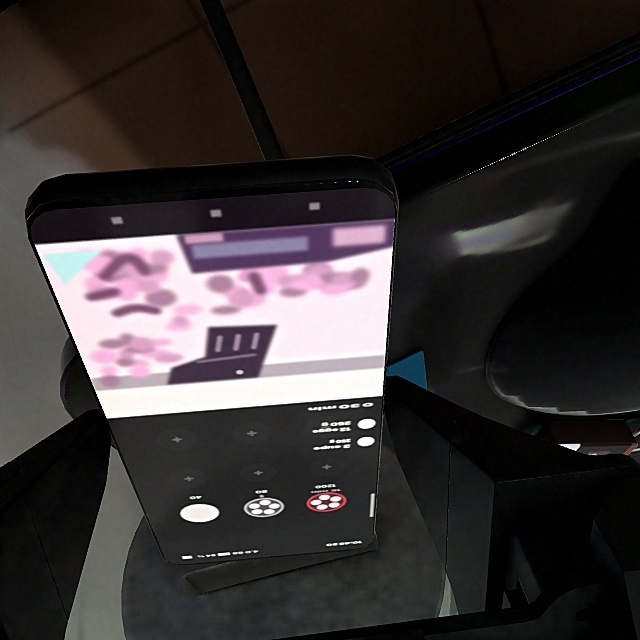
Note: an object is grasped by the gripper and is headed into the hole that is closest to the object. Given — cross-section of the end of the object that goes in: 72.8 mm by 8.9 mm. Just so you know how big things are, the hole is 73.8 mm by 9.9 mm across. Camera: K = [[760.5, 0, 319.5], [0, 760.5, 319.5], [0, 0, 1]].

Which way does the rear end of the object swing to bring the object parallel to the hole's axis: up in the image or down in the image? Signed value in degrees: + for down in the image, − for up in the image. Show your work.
Leading end at (269, 548)
50 mm back along its center line: (258, 476)
If it were straight, that would be at (229, 485)
The difference has a component of 7.6 px up in the image
At about 3.06 px/mm, that's 7.6 / 3.06 = 2.5 mm
Its rear end leans asin(2.5 / 50) = 3° that way, so its leading end points down in the image
So: 3
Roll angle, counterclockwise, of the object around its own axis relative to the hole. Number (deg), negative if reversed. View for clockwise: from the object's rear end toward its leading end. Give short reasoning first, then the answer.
Across its leading end, its midline runs from (177, 556) to (360, 540)
Matched to the hole, that would run from (177, 564) to (359, 532)
So it's rolled about 5° clockwise
So: -5
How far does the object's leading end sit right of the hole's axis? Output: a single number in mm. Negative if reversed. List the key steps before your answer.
Leading end at (269, 548), hole at (278, 562)
Gap along the axis ≈ 13.4 mm
Pushed straight in, it lands at (278, 562)
Its miss has a component of 0.1 px right
Scale that way ≈ 2.68 px/mm
Offset = 0.1 / 2.68 = 0.0 mm
So: 0.0
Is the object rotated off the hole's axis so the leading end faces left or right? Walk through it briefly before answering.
Leading end at (269, 548)
50 mm back along its center line: (258, 476)
If it were straight, that would be at (229, 485)
The difference has a component of 28.0 px right
At about 3.23 px/mm, that's 28.0 / 3.23 = 8.7 mm
Its rear end leans asin(8.7 / 50) = 10° that way, so its leading end points left
So: left
